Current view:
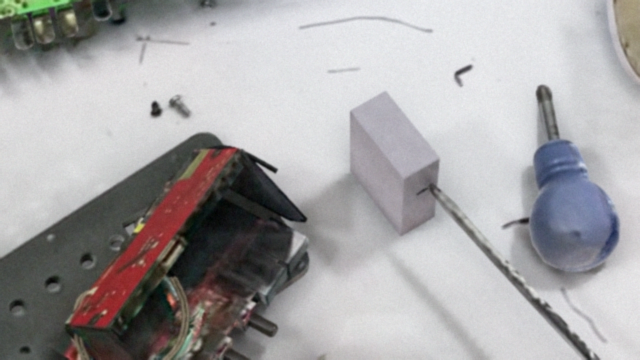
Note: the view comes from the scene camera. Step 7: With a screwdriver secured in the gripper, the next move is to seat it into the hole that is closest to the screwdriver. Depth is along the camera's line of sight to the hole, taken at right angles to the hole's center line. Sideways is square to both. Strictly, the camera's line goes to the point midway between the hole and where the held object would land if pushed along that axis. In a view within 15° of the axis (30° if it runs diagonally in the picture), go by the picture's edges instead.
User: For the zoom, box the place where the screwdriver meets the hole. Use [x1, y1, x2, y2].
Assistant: [390, 150, 490, 250]
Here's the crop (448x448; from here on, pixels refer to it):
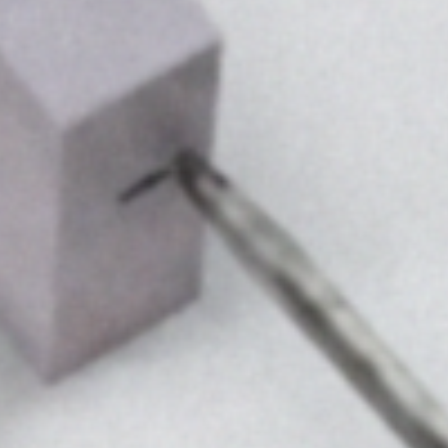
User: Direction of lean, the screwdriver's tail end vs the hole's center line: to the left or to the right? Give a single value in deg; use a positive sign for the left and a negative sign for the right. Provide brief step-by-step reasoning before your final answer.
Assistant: Leading end at (178, 156)
30 mm back along its center line: (386, 382)
If it were straight, that would be at (367, 394)
The difference has a component of 22.1 px to the right
At about 11.0 px/mm, that's 22.1 / 11.0 = 2.0 mm
Its tail end leans asin(2.0 / 30) = 4° that way, so its leading end points to the left
Answer: -4
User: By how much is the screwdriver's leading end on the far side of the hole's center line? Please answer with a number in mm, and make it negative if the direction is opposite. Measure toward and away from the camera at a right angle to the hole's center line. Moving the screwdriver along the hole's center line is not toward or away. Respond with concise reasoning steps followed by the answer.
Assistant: Leading end at (178, 156), hole at (145, 183)
Gap along the axis ≈ 0.4 mm
Pushed straight in, it lands at (175, 153)
Its miss has a component of 5.6 px nearer to the camera
Scale that way ≈ 4.21 px/mm
Offset = 5.6 / 4.21 = 1.3 mm
Answer: -1.3
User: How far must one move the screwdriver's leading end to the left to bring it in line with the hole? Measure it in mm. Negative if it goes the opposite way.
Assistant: 3.9
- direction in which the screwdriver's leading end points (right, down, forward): [-0.60, -0.68, 0.41]
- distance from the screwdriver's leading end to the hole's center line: 4.1 mm
